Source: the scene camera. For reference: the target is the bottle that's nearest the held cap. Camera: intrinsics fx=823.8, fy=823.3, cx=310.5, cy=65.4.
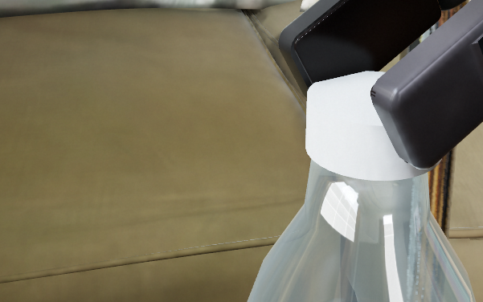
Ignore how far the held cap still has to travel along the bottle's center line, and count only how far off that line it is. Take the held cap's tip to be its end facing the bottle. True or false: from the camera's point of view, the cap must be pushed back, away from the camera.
False
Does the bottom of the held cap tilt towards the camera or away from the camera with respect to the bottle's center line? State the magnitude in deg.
0 degrees
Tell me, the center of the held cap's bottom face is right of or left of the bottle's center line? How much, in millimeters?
0.9 mm right
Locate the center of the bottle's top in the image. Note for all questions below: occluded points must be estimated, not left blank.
[369, 162]
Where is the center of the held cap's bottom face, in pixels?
[373, 147]
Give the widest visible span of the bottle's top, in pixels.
117
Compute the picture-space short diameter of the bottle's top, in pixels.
54
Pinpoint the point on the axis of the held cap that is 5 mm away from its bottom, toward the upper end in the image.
[375, 126]
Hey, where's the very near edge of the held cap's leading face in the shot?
[372, 180]
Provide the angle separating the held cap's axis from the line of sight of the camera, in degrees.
64
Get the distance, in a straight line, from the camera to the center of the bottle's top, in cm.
17.9 cm
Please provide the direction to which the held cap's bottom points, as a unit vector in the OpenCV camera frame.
[-0.03, 0.93, 0.35]
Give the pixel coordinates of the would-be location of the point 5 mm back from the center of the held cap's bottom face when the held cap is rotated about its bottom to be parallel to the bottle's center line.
[374, 126]
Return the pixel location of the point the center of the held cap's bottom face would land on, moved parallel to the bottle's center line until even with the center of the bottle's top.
[373, 159]
